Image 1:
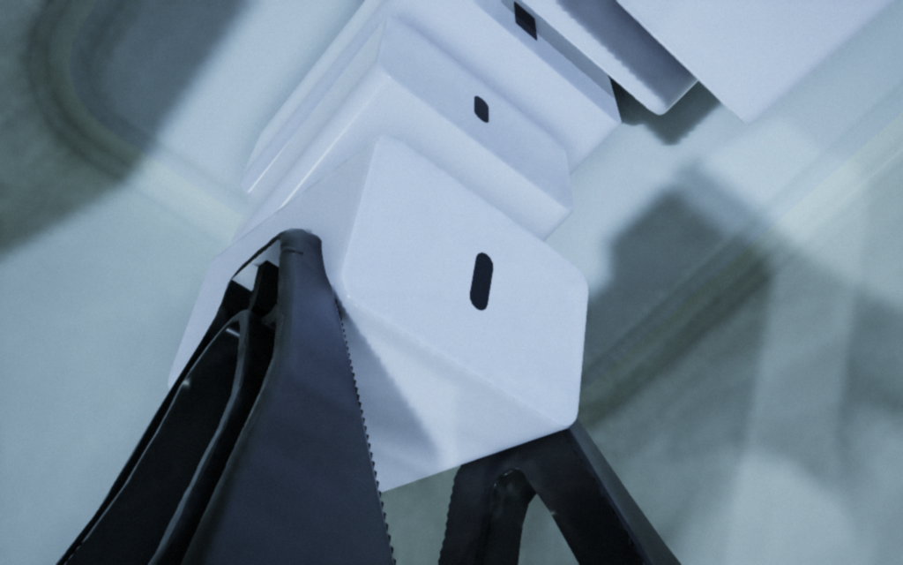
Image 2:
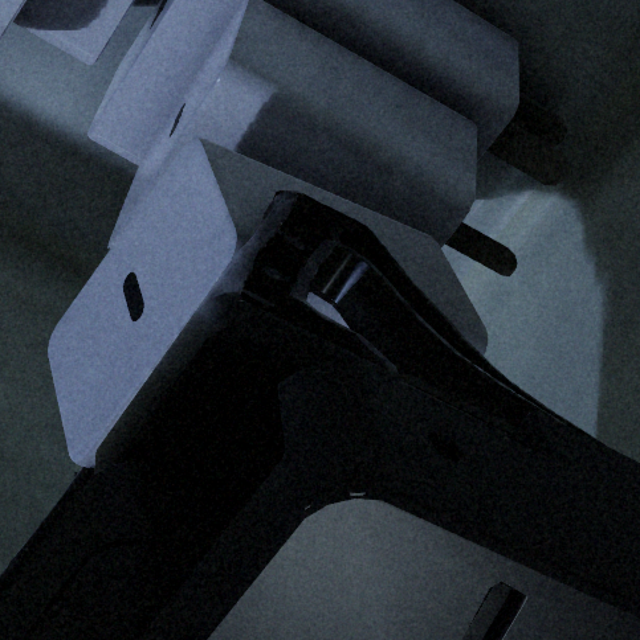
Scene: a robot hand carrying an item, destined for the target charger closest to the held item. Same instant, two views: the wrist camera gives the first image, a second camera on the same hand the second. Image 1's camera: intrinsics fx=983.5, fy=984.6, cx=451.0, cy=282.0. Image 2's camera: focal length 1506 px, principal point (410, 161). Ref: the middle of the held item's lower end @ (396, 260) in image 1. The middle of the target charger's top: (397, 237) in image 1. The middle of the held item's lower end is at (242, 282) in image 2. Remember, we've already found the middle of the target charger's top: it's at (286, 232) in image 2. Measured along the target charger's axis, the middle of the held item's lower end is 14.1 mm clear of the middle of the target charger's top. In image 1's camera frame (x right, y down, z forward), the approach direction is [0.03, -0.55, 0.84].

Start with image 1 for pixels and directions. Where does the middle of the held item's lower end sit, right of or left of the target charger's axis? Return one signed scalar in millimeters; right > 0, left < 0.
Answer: 0.4

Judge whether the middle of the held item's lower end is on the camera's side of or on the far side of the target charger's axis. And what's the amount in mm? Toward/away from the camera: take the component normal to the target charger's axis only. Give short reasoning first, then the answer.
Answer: Image 1: leading end at (396, 260), target charger at (397, 237)
Image 2: leading end at (242, 282), target charger at (286, 232)
Let g be the gap along the axis, d the offset away from image 1's camera, and s the offset to the right in image 1
s ≈ 0.4 mm
In image 1 it looks 3.4 mm out along the axis: 0.52 g + 0.86 d = 3.4
In image 2 it looks 8.3 mm out along the axis: 0.57 g - 0.15 d - 0.81 s = 8.3
Solving: g = 14.0 mm, d = -4.5 mm
Answer: camera's side, 4.5 mm

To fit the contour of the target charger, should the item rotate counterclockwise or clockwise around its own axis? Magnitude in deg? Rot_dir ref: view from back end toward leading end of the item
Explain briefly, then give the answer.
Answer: Across its leading end, its midline runs from (292, 193) to (489, 319)
Matched to the target charger, that would run from (286, 199) to (496, 315)
So it's rolled about 5° clockwise
Answer: counterclockwise, 5°

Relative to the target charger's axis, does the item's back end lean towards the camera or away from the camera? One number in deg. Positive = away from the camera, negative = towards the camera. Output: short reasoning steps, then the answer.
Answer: If it were straight, the item would be seen about 32° from end-on
It's seen about 54° from end-on
Its back end leans 54 - 32 = 22° away from the camera, so its leading end points towards the camera
Answer: 22

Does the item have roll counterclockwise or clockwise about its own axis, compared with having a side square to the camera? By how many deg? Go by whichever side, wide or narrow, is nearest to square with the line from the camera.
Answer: clockwise, 31°

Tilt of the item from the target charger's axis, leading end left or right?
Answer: right

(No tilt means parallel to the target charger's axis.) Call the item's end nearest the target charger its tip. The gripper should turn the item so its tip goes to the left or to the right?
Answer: So the tip goes to the left.
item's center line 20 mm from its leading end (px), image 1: (370, 377)
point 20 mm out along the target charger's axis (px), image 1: (387, 307)
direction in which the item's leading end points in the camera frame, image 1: [0.15, -0.81, 0.57]
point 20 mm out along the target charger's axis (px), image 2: (269, 312)
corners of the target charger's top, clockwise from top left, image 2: (222, 68), (475, 210), (343, 377), (103, 253)
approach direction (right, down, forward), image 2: [0.05, -0.52, 0.86]
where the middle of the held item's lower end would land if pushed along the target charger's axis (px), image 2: (256, 228)
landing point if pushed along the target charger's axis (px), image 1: (403, 213)
